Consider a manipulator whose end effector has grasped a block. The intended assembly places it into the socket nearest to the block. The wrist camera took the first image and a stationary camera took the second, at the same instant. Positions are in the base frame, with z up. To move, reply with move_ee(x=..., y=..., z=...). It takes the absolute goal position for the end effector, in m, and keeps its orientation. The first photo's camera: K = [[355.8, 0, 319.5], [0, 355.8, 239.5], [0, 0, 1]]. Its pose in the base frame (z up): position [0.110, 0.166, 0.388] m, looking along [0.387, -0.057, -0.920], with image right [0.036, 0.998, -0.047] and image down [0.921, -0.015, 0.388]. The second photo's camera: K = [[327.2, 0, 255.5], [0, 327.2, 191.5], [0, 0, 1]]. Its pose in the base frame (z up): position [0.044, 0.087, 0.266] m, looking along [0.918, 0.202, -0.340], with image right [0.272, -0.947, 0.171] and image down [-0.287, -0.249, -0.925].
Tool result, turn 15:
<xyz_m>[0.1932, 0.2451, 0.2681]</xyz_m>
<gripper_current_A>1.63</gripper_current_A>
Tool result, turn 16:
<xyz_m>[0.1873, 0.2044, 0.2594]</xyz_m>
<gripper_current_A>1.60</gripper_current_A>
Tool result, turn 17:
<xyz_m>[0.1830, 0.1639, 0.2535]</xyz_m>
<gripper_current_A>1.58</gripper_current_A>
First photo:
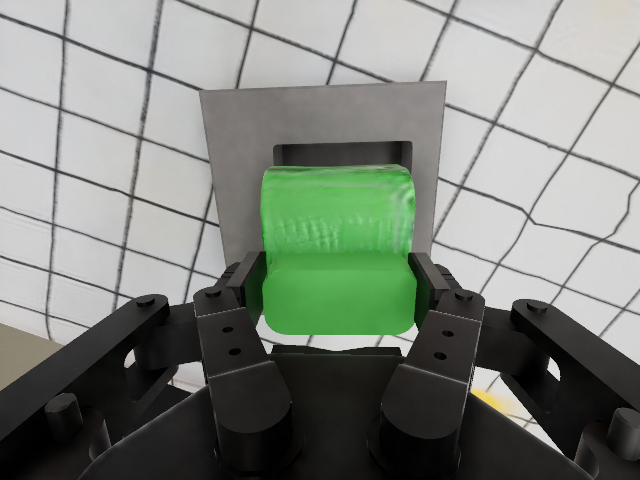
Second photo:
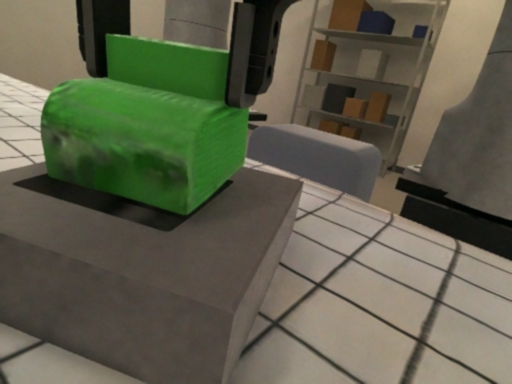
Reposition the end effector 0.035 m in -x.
move_ee(x=0.1480, y=0.1639, z=0.2535)

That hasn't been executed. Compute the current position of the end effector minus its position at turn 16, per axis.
[-0.0043, -0.0405, -0.0059]

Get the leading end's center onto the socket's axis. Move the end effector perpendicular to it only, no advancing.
move_ee(x=0.1749, y=0.1681, z=0.2535)
